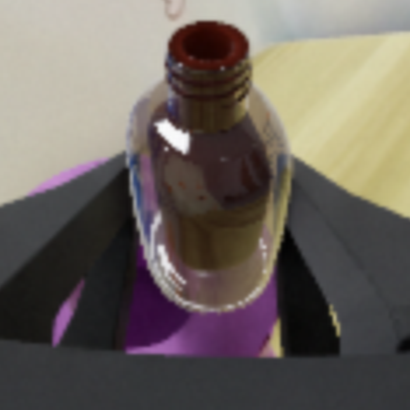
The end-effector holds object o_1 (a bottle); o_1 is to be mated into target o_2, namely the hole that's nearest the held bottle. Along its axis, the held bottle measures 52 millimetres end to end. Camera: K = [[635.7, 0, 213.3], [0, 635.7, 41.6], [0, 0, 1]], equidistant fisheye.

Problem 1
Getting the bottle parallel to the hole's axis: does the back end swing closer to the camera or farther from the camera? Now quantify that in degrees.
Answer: closer, 5°
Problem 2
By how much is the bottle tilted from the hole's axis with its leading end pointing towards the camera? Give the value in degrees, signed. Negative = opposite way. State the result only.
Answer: 5
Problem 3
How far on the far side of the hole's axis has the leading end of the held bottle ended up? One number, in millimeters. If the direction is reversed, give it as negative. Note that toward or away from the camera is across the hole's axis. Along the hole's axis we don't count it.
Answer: -2.7
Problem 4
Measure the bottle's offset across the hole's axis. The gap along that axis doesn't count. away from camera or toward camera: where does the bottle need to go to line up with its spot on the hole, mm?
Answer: away from camera, 2.7 mm
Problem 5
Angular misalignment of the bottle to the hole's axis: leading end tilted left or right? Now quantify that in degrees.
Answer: left, 1°
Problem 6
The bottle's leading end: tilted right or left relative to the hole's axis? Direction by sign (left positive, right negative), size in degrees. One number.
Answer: 1
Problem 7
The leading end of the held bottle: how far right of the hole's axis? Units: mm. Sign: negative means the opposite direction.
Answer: 17.2
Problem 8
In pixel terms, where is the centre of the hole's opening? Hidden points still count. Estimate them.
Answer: (128, 274)
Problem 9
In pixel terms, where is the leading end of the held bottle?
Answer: (206, 248)
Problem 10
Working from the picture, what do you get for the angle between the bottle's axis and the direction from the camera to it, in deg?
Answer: 34°
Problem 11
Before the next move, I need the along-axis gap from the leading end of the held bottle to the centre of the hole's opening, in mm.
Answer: 13.5 mm
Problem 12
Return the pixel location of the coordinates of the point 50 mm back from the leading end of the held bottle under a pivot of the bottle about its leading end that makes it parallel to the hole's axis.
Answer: (208, 76)
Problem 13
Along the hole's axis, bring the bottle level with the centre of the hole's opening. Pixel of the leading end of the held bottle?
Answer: (206, 277)
